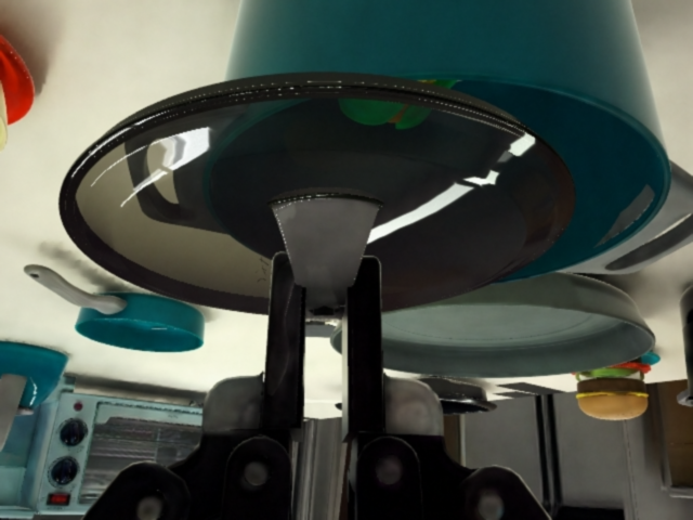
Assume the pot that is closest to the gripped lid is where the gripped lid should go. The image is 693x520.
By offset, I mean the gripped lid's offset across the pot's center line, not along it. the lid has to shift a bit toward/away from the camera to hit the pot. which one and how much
away, 10.8 mm
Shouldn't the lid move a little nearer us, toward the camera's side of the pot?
No
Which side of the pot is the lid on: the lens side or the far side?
the lens side
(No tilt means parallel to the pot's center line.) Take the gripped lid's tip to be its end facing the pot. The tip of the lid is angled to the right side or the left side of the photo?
It is angled to the left side.
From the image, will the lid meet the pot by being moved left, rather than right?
No
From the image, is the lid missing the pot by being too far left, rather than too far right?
Yes
